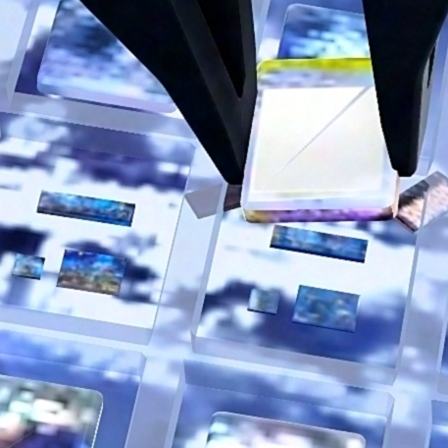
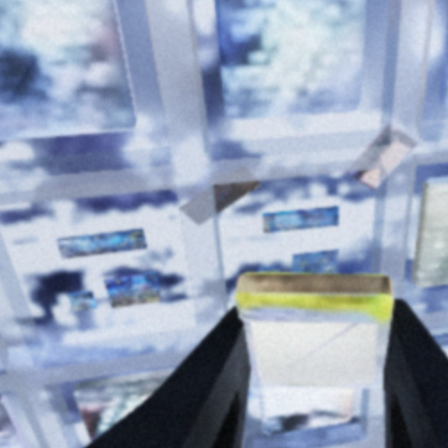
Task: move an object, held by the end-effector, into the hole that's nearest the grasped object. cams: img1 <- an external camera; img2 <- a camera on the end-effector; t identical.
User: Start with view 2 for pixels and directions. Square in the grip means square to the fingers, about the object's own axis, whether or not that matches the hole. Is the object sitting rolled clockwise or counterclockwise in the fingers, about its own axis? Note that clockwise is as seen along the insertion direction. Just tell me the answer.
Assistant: counterclockwise
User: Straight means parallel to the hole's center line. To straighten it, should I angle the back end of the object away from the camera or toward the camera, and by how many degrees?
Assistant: Toward the camera, 8 degrees
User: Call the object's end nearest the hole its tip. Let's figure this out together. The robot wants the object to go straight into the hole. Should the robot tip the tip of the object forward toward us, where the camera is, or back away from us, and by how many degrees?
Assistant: Back away from us, 8 degrees.
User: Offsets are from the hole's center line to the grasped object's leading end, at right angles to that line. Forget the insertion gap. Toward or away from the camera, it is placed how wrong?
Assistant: Too much toward the camera
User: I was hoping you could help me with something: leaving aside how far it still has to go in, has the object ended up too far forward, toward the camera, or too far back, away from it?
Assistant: forward
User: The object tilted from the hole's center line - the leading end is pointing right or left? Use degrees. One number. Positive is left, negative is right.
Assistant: -13
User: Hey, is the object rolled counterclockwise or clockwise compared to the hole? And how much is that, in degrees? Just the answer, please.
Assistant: 3 degrees counterclockwise
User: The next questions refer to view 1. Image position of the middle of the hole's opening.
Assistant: [312, 255]
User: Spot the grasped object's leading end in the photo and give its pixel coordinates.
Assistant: [327, 148]
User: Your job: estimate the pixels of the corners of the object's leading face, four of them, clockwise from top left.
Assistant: [261, 76], [410, 72], [397, 223], [243, 226]
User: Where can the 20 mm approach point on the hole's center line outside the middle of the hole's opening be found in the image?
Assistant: [323, 174]
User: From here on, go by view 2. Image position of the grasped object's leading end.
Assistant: [318, 322]
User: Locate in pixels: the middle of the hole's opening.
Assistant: [302, 261]
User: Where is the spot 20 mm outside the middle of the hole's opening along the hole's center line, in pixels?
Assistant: [316, 333]
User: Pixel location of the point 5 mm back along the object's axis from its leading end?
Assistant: [316, 346]
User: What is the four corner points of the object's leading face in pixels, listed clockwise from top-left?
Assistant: [237, 269], [392, 271], [385, 365], [257, 363]
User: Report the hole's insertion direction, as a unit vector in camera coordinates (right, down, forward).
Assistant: [-0.20, -0.53, 0.83]
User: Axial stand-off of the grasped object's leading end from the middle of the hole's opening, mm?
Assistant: 21.6 mm
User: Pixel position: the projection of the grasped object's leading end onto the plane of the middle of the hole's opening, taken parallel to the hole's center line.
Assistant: [302, 244]
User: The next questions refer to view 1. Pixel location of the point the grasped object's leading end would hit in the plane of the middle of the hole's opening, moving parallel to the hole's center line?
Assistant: [316, 236]
